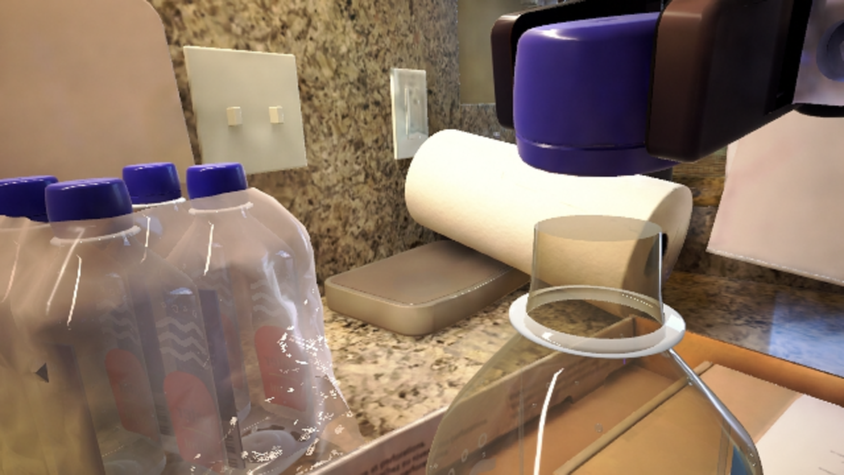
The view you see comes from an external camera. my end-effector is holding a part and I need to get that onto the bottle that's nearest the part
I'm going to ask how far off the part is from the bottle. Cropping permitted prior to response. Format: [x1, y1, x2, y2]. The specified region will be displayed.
[460, 0, 800, 340]
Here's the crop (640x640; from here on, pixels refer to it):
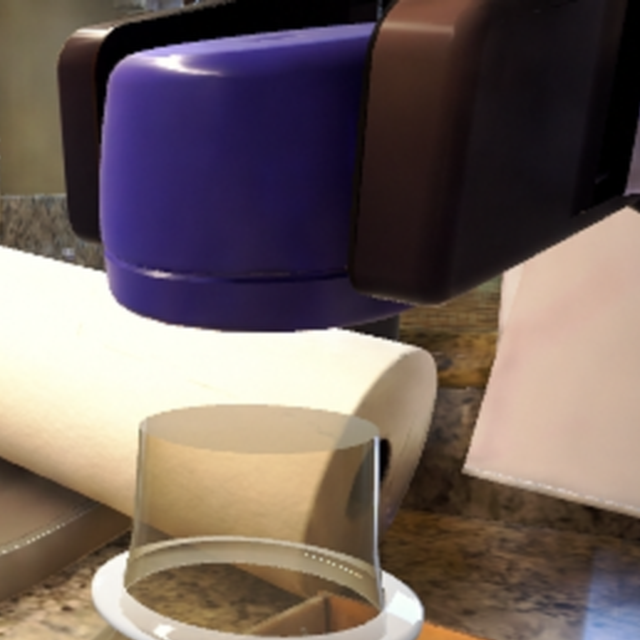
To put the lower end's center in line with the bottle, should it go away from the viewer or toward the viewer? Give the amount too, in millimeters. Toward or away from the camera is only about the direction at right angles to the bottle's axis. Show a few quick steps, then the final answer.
Lower end at (264, 285), bottle at (254, 424)
Gap along the axis ≈ 14.4 mm
Pushed straight on, it lands at (259, 431)
Its miss has a component of 6.0 px toward the viewer
Scale that way ≈ 2.23 px/mm
Offset = 6.0 / 2.23 = 2.7 mm
Answer: Away, 2.7 mm
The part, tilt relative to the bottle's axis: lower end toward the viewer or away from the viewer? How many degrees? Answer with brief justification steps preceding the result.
If it were straight, the part would be seen about 85° from end-on
It's seen about 74° from end-on
Its top leans 85 - 74 = 11° toward the viewer, so its lower end points away from the viewer
Answer: Away, 11°
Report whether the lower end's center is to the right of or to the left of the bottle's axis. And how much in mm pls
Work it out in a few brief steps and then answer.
Lower end at (264, 285), bottle at (254, 424)
Gap along the axis ≈ 14.4 mm
Pushed straight on, it lands at (259, 431)
Its miss has a component of 5.2 px to the right
Scale that way ≈ 10.49 px/mm
Offset = 5.2 / 10.49 = 0.5 mm
Answer: Right, 0.5 mm
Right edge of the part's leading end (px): (439, 281)
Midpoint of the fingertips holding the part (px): (207, 152)
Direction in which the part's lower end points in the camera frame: [0.11, 0.90, 0.42]
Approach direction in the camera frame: [0.05, 0.97, 0.24]
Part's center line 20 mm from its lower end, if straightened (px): (273, 62)
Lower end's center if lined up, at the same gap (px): (259, 283)
